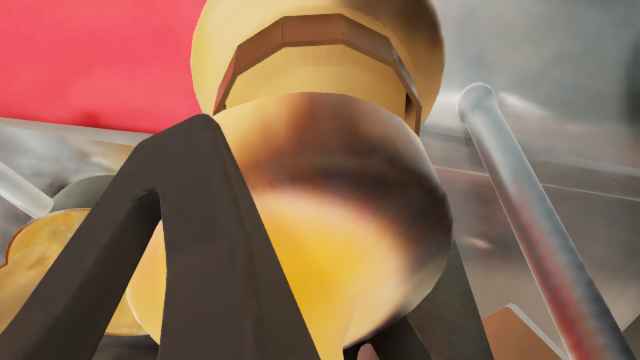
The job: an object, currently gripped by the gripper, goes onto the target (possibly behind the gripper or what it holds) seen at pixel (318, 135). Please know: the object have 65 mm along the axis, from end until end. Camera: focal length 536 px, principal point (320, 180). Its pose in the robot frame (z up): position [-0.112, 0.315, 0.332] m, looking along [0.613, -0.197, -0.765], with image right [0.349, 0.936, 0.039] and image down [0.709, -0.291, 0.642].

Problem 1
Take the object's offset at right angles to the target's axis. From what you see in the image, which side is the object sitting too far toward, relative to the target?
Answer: The left
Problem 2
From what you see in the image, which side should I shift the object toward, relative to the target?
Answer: The right
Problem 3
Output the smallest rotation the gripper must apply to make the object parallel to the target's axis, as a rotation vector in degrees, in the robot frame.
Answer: [8, -9, 0]
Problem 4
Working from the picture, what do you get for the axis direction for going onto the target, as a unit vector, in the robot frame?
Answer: [0.00, 0.00, -1.00]
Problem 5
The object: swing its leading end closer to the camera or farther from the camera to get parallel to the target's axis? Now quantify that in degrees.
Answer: Farther, 6°
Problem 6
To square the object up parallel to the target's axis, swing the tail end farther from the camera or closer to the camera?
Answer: Closer
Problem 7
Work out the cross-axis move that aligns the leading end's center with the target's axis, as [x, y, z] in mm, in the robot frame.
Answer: [7.8, 5.1, 0.0]
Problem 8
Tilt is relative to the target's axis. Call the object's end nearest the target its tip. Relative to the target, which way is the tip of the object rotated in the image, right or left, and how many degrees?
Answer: Left, 11 degrees
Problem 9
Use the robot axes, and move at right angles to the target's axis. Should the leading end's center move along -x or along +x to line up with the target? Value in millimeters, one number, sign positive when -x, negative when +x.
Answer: -7.8
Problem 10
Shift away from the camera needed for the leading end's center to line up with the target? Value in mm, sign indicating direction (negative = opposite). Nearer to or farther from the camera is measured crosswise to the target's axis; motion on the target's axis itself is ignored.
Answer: 5.6
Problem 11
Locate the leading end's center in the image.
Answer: (288, 216)
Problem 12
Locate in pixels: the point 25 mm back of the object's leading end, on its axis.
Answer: (315, 322)
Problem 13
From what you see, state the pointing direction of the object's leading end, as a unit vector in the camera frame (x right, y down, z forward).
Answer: [-0.23, -0.70, 0.68]
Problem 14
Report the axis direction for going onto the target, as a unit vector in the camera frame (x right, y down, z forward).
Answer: [-0.04, -0.64, 0.77]
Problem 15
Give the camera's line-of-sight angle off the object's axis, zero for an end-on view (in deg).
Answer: 50°
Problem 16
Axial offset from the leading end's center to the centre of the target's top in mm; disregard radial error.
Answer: 36.1 mm
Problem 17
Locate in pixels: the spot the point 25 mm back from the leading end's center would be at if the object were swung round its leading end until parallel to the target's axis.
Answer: (287, 318)
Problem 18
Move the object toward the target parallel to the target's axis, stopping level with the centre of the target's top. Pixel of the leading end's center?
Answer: (289, 118)
